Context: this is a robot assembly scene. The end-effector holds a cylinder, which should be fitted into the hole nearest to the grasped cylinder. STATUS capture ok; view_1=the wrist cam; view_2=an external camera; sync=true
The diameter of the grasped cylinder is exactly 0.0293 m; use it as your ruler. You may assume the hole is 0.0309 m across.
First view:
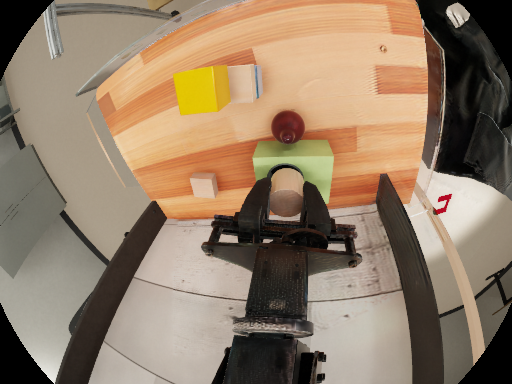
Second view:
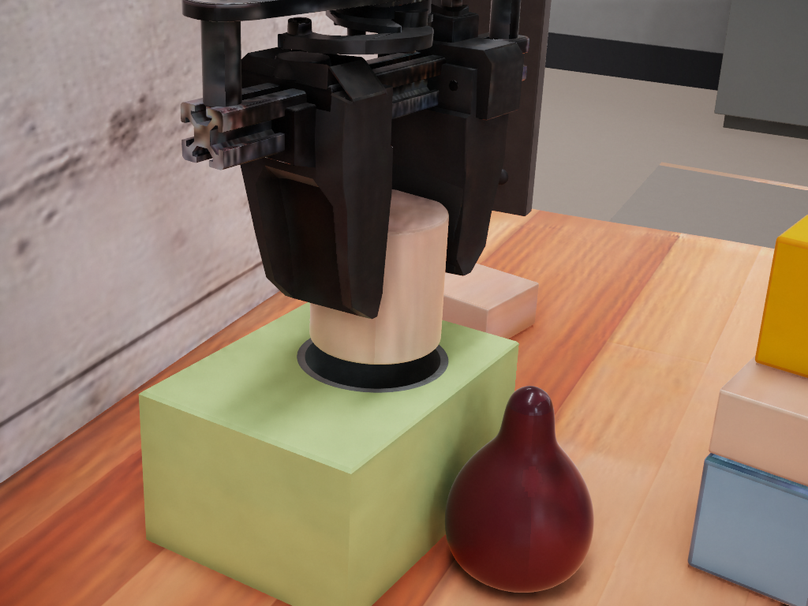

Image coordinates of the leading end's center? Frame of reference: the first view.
[287, 181]
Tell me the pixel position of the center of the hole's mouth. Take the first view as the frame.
[285, 179]
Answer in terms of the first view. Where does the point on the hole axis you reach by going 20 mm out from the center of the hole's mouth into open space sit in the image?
[284, 192]
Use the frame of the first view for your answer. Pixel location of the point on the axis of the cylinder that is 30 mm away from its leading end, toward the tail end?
[285, 204]
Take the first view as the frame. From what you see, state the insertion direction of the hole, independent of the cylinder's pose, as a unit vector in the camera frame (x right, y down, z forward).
[0.16, -0.62, 0.77]
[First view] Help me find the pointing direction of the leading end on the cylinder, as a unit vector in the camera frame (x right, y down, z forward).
[0.16, -0.62, 0.77]
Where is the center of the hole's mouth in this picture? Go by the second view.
[372, 356]
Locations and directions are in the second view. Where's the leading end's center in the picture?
[375, 336]
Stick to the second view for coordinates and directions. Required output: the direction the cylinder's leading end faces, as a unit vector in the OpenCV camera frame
[-0.05, 0.92, 0.40]
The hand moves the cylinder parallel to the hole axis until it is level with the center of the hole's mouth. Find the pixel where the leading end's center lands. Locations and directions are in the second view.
[374, 362]
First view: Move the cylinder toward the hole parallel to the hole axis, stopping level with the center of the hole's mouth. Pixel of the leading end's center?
[287, 177]
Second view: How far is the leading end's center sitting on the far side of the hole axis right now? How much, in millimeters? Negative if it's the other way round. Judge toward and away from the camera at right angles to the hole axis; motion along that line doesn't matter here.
-2.8
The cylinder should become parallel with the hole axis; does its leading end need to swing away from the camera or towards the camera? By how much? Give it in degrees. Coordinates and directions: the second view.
0°
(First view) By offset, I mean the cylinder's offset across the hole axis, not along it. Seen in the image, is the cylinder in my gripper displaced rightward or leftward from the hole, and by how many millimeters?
Rightward, 2.0 mm
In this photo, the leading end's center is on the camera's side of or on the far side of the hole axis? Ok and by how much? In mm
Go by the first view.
Camera's side, 1.9 mm
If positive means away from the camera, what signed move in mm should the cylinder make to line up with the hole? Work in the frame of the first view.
+1.9 mm
